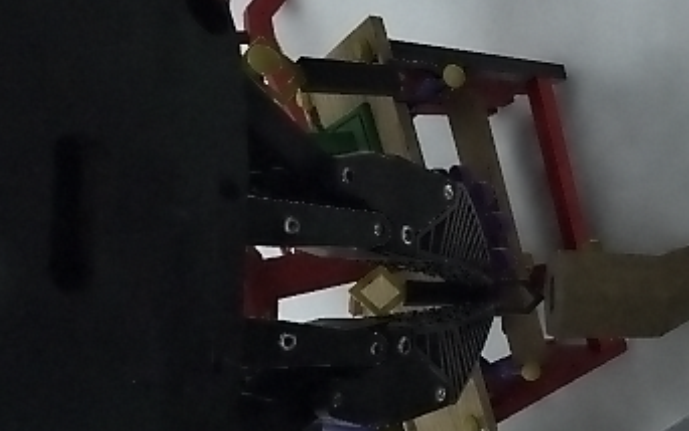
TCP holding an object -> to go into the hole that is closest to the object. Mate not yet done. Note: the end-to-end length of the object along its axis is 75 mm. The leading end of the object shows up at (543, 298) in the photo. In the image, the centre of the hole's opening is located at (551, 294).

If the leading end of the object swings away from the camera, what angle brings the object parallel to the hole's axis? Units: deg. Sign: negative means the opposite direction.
-9

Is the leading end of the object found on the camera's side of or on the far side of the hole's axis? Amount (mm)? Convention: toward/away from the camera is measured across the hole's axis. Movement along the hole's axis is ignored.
Hard to tell from this view: somewhere between 14.0 mm to the camera's side and 4.0 mm to the far side. A closer look or another angle would help.

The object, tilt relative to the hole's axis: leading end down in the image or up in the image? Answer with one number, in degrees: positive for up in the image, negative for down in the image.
-1

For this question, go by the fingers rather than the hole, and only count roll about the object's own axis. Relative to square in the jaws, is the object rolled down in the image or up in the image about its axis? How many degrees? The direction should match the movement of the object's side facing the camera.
Hard to tell from this view: somewhere between 15° up and 13° down. I'd look again from closer, or from another side.

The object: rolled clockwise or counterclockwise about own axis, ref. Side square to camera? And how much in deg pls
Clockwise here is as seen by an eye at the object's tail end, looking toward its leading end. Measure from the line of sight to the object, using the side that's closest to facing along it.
Can't tell exactly from this view: somewhere between 5° counterclockwise and 33° counterclockwise. I'd look again from closer, or from another side.

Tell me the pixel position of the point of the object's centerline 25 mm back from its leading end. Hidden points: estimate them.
(486, 296)

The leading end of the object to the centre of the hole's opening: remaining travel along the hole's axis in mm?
3.2 mm

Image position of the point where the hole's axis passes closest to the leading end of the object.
(544, 294)

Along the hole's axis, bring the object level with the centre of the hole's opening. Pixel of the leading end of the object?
(551, 298)
